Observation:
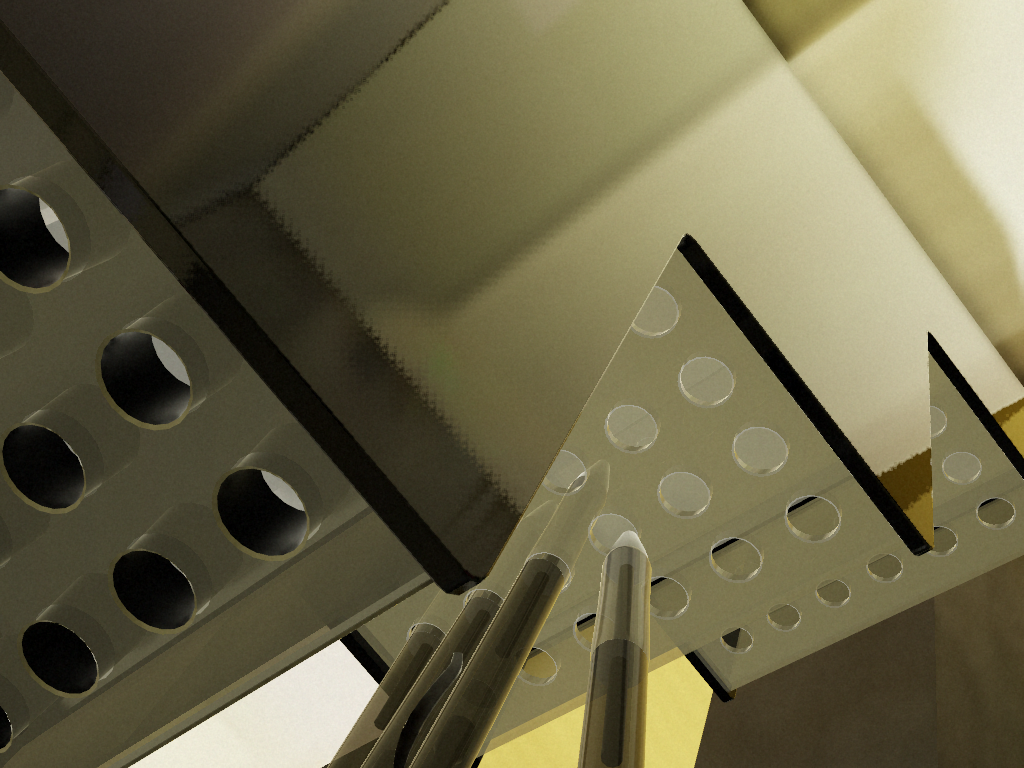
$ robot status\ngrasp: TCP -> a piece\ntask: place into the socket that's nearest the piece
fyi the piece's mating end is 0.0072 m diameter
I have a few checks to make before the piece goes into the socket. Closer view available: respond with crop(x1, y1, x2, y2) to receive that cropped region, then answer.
crop(570, 480, 710, 620)
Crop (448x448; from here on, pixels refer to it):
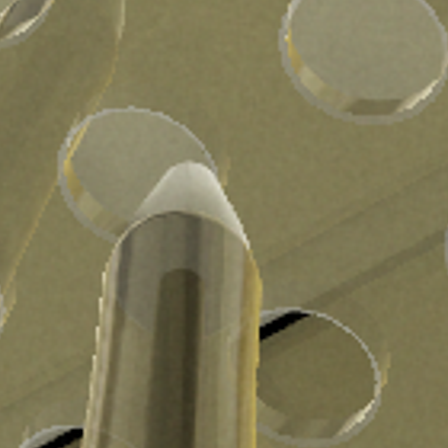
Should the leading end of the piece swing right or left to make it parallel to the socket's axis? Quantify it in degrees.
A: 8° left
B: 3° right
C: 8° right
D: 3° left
C
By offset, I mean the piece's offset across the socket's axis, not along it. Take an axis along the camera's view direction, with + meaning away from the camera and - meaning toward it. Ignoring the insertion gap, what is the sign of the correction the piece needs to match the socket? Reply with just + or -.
+
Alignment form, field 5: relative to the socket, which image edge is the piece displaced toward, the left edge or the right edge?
Right edge
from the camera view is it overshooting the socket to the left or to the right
to the right
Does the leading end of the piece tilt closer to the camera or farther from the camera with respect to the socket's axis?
Farther
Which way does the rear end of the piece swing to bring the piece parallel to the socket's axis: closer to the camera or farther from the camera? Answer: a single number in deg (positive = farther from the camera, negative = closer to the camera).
9
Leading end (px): [190, 180]
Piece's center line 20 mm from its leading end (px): [180, 309]
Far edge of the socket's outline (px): [112, 237]
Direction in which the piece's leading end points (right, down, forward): [0.13, -0.31, 0.94]
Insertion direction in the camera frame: [0.30, -0.38, 0.87]
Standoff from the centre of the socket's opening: 2.3 mm
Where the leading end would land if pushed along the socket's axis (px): [197, 164]
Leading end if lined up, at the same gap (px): [130, 194]
